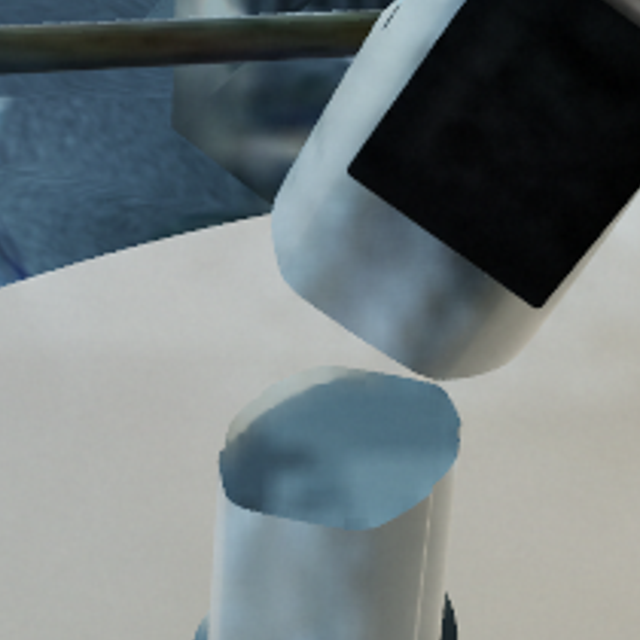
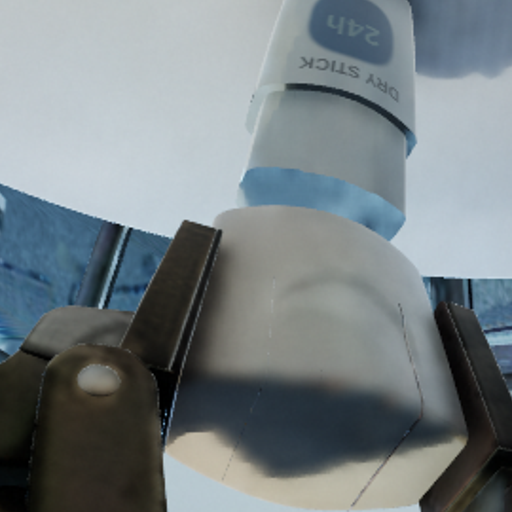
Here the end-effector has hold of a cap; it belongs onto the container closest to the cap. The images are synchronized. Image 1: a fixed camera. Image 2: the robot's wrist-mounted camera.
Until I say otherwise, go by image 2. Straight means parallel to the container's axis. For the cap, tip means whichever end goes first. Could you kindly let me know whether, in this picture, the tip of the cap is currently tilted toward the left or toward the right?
The tip is tilted toward the left.

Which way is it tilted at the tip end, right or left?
left

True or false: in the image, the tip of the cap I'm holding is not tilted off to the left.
False

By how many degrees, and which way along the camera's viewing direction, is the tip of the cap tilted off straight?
26° away from the camera

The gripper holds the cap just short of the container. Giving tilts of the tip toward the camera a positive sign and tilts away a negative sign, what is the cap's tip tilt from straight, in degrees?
-26°

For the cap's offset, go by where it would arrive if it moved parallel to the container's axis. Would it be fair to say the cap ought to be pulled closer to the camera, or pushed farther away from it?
pushed
